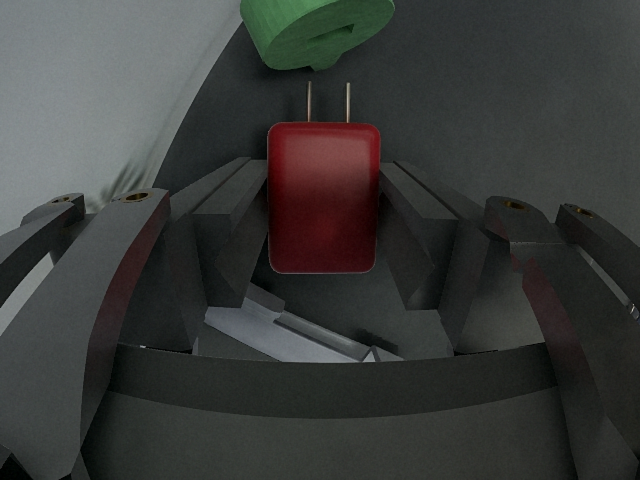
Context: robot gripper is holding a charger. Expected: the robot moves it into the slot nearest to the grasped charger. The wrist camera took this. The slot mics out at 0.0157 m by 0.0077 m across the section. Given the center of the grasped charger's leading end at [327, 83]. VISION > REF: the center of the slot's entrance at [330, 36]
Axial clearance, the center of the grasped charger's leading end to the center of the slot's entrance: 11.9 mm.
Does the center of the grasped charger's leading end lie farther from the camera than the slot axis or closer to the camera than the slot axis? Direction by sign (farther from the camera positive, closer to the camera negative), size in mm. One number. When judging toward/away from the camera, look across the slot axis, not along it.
9.2
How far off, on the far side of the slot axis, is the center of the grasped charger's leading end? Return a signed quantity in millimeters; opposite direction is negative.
9.2
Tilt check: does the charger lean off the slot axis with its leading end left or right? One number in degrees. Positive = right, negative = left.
24.4
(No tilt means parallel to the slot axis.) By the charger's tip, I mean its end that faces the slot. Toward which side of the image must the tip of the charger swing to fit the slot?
Left
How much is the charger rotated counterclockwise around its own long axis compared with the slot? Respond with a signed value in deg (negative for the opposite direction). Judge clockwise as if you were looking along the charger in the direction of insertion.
-1.4
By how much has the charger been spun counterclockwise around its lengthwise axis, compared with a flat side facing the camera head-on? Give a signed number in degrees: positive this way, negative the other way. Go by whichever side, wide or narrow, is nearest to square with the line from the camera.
-4.6
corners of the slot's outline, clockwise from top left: [306, 39], [354, 23], [351, 33], [306, 49]
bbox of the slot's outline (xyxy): [306, 23, 354, 49]
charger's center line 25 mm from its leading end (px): [327, 155]
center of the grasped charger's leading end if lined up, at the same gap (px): [346, 67]
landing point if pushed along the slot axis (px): [313, 54]
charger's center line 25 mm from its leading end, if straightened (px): [358, 149]
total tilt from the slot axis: 24.6 degrees
